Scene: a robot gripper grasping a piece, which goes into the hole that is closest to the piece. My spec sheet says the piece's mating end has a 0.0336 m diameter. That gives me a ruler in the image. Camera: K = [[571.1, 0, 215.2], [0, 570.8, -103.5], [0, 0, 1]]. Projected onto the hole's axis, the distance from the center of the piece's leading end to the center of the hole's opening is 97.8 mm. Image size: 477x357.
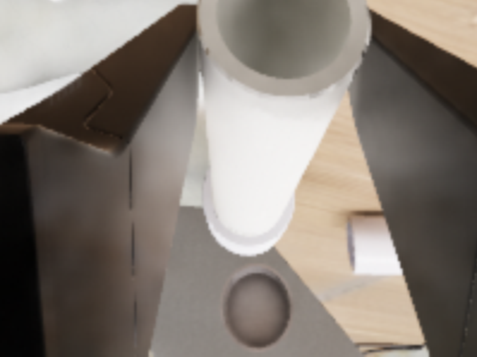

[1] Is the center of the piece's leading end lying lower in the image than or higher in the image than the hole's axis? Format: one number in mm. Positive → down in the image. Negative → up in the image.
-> -12
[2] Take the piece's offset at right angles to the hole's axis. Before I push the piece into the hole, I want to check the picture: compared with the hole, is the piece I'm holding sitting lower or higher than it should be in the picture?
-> higher
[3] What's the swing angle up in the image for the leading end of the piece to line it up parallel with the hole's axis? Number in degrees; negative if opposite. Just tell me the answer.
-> -11
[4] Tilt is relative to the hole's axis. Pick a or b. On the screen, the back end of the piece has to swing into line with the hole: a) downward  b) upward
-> b
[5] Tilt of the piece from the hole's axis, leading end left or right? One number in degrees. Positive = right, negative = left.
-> -5
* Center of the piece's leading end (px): [246, 206]
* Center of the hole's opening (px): [256, 305]
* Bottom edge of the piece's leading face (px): [248, 255]
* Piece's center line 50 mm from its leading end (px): [250, 182]
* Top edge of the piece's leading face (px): [245, 161]
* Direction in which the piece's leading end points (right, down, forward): [0.02, 0.60, 0.80]
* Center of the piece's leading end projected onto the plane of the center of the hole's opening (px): [259, 277]
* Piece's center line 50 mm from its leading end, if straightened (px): [237, 152]
